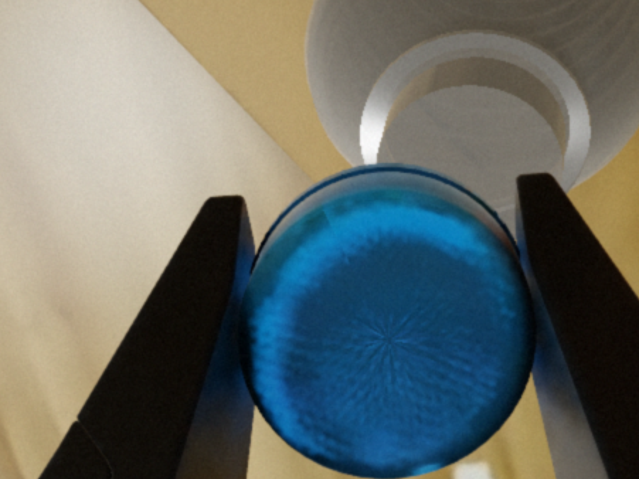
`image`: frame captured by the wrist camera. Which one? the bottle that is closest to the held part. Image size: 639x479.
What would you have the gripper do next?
Tilt the held part's rear end 2.8° left and 19.0° farther from the camera, pivoting on its leading end. Move the held part 8.7 mm right and 2.6 mm farther from the camera. Then guide it straight on.
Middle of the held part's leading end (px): x=389, y=301
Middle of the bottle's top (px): x=469, y=170
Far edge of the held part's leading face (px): x=381, y=436
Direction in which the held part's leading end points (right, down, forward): [-0.07, -0.13, 0.99]
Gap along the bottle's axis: 38.9 mm
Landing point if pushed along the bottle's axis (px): x=408, y=148
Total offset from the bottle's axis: 9.1 mm
